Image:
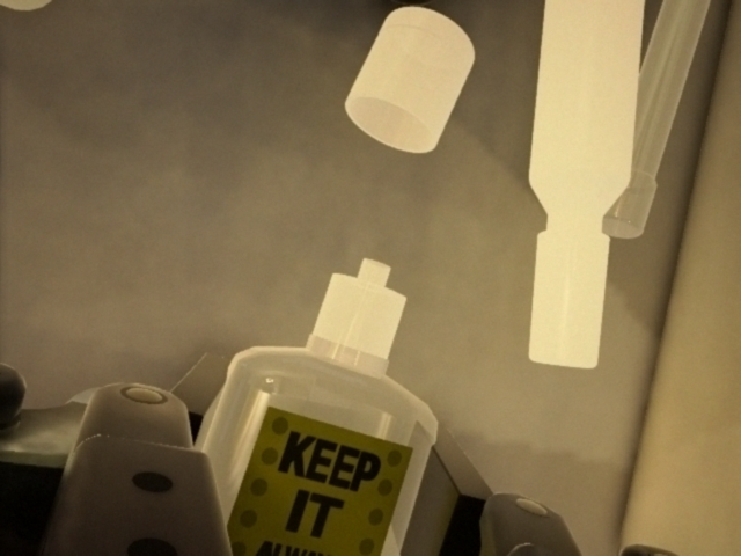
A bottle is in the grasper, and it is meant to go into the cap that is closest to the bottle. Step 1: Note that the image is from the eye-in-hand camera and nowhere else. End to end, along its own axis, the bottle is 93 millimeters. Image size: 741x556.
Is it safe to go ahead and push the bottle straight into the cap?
Not yet. Tilt the bottle's tail end 6.1 degrees left, pivoting on its leading end. Move the bottle 10 mm left and 6 mm away from the camera. Then guide it straight in.
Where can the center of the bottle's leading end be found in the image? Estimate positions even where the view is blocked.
(377, 263)
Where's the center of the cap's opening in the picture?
(390, 125)
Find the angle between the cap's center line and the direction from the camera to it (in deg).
66.2
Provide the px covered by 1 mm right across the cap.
4.5
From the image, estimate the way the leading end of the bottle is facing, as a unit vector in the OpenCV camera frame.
[0.31, -0.94, 0.12]
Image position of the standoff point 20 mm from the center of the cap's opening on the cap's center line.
(353, 203)
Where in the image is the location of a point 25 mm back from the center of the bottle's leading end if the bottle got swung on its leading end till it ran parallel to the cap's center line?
(326, 376)
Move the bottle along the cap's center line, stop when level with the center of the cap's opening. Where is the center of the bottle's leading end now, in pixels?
(436, 133)
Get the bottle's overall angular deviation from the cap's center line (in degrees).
6.3
